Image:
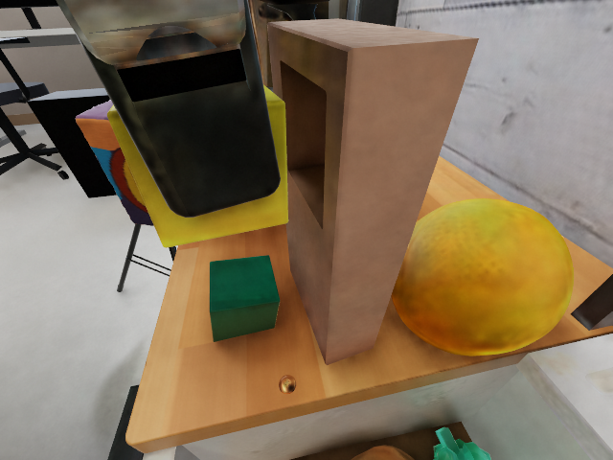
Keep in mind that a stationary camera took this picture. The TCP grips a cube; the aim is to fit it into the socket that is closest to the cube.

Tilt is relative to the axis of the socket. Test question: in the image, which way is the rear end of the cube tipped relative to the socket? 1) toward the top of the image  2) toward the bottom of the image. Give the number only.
1
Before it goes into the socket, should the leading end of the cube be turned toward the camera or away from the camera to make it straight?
toward
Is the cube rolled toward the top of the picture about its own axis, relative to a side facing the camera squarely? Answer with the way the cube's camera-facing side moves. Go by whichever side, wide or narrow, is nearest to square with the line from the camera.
no
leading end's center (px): x=271, y=147
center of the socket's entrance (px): x=301, y=144
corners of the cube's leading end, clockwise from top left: x=254, y=75, x=286, y=101, x=289, y=224, x=262, y=173
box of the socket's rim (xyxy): [279, 59, 327, 230]
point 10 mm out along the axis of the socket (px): x=264, y=149
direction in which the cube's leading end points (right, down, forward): [0.94, -0.20, 0.29]
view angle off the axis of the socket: 75°
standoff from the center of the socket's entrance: 8.1 mm
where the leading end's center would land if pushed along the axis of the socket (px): x=300, y=143
